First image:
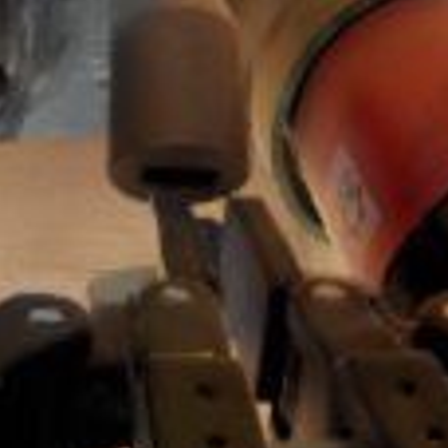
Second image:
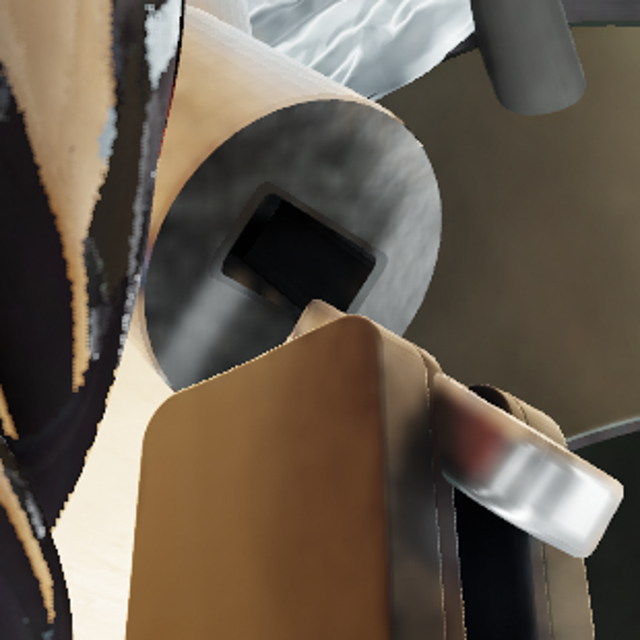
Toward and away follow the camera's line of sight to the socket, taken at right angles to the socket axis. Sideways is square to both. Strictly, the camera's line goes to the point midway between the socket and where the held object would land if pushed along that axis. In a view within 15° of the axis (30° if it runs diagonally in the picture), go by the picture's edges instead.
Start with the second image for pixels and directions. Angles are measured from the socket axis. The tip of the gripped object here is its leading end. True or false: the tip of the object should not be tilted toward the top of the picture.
False
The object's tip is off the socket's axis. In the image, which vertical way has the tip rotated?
Down
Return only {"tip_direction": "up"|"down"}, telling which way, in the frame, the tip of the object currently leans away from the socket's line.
{"tip_direction": "down"}
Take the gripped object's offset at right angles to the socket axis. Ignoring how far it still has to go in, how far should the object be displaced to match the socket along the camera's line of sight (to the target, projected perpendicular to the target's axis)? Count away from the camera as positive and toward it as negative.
+2.3 mm
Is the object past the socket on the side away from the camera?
No
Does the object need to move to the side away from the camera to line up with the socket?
Yes
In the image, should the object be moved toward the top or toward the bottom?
Top
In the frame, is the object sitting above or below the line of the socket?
Below
